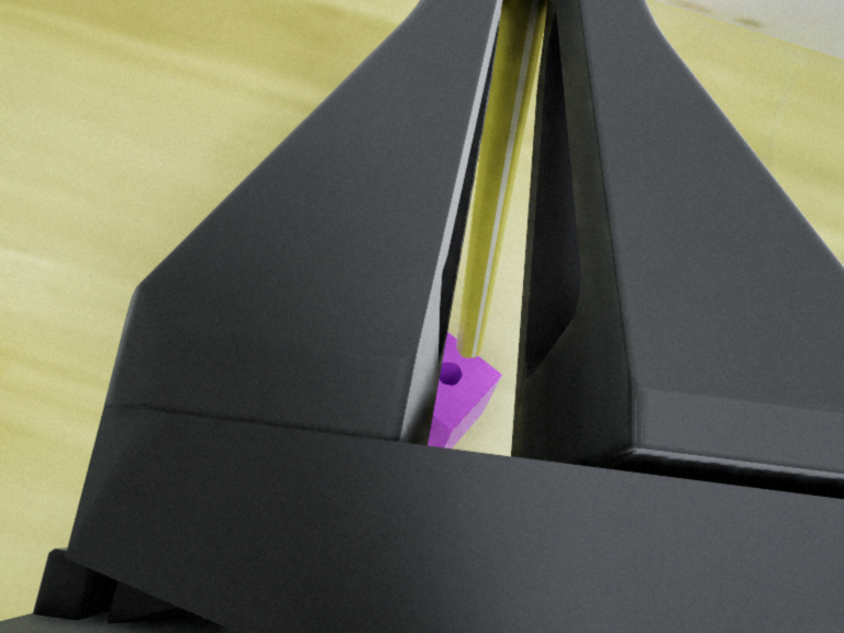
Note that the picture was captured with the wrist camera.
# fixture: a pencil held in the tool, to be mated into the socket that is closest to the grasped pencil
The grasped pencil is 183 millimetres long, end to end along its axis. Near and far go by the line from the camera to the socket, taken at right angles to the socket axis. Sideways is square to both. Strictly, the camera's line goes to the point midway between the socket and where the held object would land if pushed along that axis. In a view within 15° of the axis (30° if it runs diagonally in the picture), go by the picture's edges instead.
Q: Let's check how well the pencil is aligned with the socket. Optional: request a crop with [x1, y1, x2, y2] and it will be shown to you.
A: [370, 270, 520, 420]
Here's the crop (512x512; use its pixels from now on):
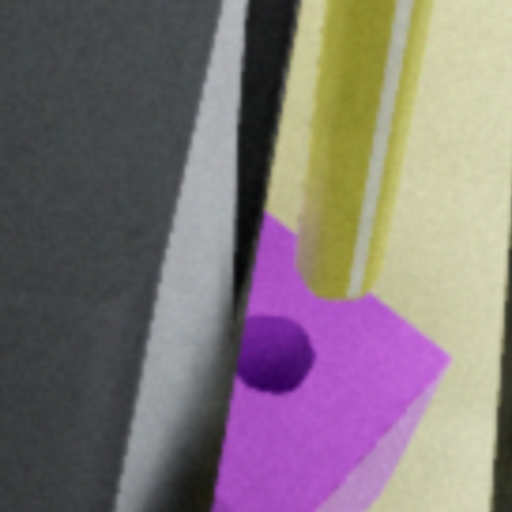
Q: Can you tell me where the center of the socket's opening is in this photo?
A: (270, 353)
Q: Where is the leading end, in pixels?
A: (338, 263)
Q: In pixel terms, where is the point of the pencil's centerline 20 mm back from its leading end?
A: (356, 149)
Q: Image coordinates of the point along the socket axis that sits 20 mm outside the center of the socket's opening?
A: (307, 252)
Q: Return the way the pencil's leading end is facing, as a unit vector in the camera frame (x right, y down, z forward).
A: [-0.01, 0.49, 0.87]
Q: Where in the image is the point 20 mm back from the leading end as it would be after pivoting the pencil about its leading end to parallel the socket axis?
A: (387, 140)
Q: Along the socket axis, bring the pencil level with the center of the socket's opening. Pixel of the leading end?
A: (283, 400)
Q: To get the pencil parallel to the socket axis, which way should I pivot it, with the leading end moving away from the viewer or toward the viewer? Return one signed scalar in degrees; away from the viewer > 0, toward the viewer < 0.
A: -5
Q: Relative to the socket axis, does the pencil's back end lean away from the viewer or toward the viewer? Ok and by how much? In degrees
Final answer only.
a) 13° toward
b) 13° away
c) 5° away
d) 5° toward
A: d
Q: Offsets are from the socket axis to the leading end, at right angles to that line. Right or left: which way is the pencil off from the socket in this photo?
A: It's off to the right.
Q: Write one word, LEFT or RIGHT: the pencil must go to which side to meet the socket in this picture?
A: LEFT
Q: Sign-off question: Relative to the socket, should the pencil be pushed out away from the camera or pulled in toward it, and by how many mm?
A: Out away from the camera, 4 mm
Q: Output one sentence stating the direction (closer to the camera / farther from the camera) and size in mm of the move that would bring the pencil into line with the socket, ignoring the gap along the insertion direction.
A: Move it 4 mm farther from the camera.
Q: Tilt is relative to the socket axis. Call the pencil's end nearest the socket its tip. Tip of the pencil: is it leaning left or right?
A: Right.
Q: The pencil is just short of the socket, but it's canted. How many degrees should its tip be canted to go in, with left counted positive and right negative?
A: +6°
